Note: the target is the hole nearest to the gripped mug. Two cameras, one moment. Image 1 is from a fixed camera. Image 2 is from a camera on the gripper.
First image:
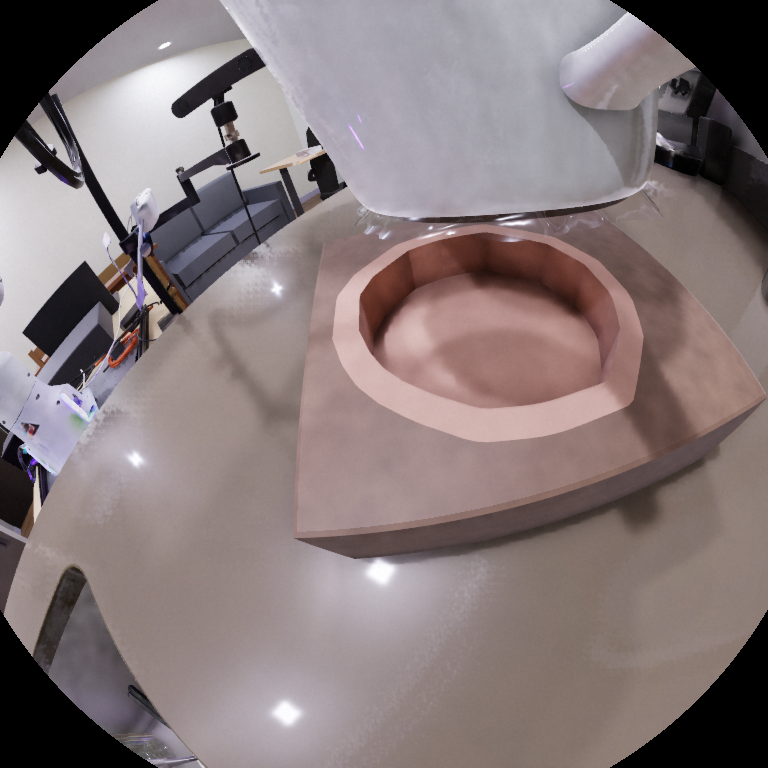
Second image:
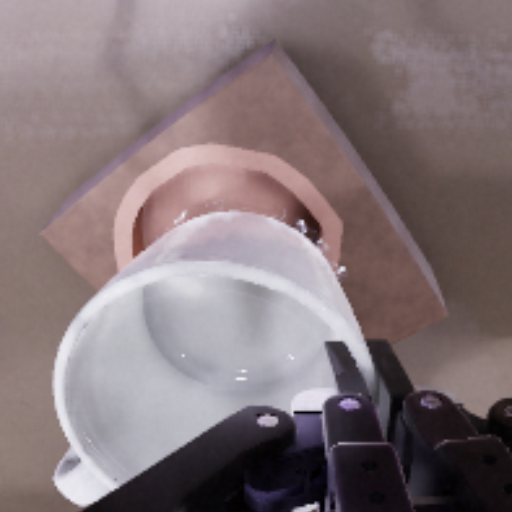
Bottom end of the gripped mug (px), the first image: (504, 178)
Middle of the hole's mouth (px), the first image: (492, 292)
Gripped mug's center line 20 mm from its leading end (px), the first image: (487, 104)
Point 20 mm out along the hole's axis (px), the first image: (492, 231)
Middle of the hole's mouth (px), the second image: (225, 255)
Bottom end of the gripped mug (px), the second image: (238, 303)
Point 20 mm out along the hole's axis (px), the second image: (220, 281)
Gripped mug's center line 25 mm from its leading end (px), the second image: (231, 336)
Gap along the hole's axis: 33 mm
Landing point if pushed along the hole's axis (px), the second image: (245, 259)
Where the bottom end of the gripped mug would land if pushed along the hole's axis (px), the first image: (504, 279)
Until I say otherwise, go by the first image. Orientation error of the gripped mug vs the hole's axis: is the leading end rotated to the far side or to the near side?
Near side
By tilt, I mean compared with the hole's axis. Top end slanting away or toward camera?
away
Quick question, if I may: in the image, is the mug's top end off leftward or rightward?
It is off 8° leftward.
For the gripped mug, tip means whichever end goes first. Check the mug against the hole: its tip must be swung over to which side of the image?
Left
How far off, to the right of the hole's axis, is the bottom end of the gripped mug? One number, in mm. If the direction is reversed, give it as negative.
4
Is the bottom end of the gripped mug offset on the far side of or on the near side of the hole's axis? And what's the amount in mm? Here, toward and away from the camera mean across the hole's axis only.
7 mm to the far side
